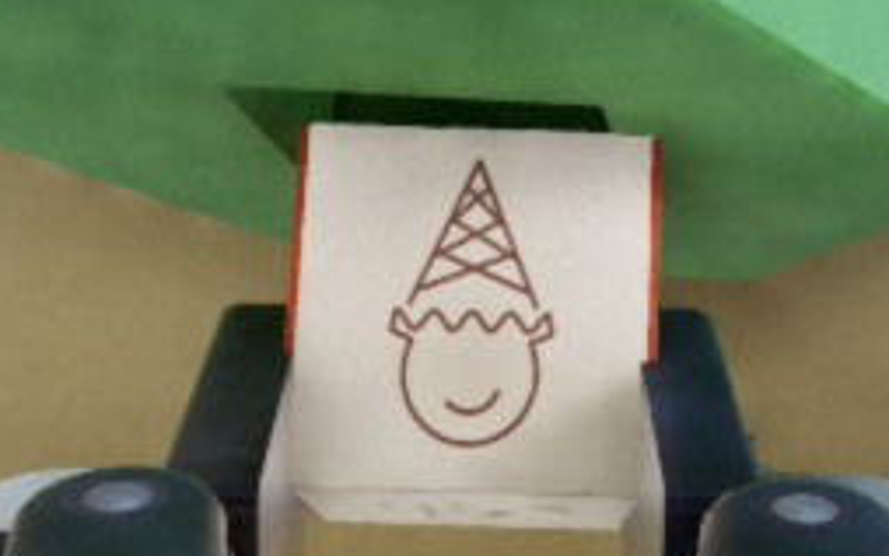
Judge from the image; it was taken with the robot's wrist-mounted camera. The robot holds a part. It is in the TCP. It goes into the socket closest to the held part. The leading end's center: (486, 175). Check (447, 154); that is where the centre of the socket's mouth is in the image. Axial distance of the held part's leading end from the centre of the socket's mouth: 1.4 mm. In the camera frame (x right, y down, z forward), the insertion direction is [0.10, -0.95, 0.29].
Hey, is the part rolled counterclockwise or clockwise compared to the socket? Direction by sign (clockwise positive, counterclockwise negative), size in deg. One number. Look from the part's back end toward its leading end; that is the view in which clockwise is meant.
+9
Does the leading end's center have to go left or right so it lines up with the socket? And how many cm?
0.34 cm left
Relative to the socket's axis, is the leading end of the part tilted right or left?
Left
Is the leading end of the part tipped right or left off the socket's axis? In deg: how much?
4° left
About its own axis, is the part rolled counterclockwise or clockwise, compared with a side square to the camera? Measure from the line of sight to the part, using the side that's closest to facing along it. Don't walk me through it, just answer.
Counterclockwise
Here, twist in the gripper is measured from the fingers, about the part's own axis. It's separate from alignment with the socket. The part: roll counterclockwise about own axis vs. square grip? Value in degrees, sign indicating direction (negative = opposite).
+2
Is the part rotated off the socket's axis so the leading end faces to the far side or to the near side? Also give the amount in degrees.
0°
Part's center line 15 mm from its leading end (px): (478, 353)
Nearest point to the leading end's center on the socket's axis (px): (445, 170)
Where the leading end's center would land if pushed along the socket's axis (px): (488, 159)
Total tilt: 4°
